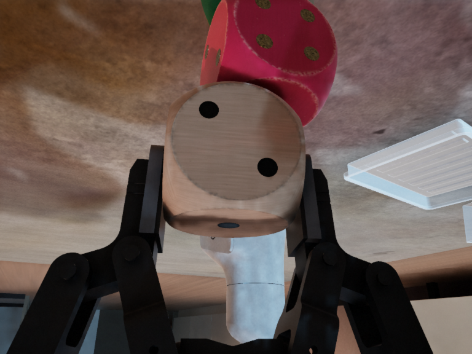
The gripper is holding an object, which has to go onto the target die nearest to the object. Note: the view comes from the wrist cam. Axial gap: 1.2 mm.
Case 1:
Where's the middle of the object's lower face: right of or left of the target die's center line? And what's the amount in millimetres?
left, 14.6 mm
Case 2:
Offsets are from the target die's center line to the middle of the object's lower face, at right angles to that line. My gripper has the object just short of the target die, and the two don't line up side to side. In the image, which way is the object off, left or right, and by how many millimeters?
Left, 14.6 mm
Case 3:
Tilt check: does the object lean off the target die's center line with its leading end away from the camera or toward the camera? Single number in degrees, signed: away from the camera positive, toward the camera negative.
-2
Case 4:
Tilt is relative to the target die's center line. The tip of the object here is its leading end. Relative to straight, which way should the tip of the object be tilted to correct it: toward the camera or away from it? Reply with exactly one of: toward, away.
away
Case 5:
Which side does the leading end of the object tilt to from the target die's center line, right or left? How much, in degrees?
0°
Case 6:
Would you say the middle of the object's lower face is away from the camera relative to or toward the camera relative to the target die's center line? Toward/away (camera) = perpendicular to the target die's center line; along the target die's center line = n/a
toward
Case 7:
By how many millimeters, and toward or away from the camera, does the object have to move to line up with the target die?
1.4 mm away from the camera.
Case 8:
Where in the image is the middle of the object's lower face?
[231, 113]
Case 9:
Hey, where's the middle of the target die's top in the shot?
[264, 112]
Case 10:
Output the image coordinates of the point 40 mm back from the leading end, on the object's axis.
[229, 200]
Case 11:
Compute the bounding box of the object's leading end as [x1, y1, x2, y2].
[174, 78, 287, 139]
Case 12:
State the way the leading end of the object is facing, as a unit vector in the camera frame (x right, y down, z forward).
[0.01, -0.93, 0.37]
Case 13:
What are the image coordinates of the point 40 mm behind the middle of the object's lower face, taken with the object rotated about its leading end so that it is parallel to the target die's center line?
[229, 200]
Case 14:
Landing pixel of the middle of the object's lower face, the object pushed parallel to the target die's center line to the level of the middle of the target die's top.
[231, 110]
